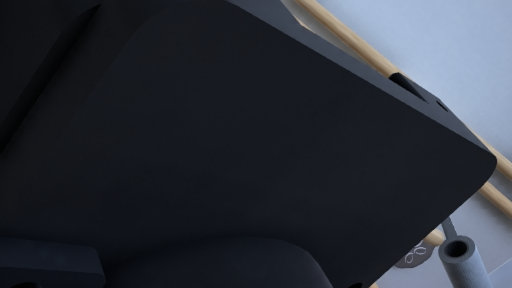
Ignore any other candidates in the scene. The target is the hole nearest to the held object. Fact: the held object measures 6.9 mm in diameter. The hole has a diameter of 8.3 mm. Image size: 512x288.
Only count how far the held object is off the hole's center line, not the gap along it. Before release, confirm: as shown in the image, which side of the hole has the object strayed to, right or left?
Left

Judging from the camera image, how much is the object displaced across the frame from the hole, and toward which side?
5.2 mm toward the left

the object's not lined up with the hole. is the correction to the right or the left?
to the right

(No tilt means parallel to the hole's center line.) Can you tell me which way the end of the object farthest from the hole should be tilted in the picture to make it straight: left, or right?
Right

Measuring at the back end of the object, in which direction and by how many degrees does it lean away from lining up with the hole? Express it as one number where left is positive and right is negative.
+22°

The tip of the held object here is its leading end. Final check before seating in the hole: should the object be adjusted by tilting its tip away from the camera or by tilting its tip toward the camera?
It should be adjusted by tilting its tip 13° toward the camera.

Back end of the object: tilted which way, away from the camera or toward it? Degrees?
Toward the camera, 13°

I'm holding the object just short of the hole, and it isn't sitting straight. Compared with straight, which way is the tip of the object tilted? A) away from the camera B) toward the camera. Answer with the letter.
A

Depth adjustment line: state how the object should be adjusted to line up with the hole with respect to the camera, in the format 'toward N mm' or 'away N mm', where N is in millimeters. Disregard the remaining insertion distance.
toward 4.3 mm

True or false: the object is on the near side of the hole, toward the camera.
False
